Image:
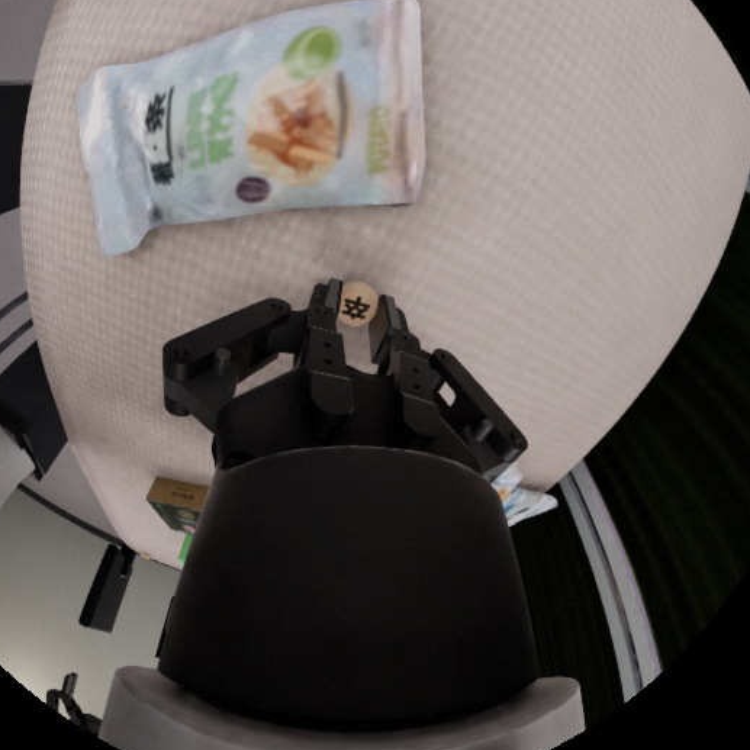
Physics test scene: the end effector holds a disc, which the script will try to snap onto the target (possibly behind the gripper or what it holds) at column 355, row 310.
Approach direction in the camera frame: [0.05, -0.49, 0.87]
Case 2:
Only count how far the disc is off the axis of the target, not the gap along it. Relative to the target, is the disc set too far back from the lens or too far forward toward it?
Too far forward toward the lens, 9.2 mm.
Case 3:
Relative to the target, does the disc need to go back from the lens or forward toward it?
Back from the lens, 9.2 mm.
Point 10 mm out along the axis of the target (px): x=355, y=318
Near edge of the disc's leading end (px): x=355, y=280
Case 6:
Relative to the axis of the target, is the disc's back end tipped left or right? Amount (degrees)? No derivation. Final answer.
0°
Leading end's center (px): x=355, y=299
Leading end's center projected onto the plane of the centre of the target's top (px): x=355, y=296
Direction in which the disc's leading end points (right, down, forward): [0.05, -0.48, 0.88]
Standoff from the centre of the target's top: 3.9 mm
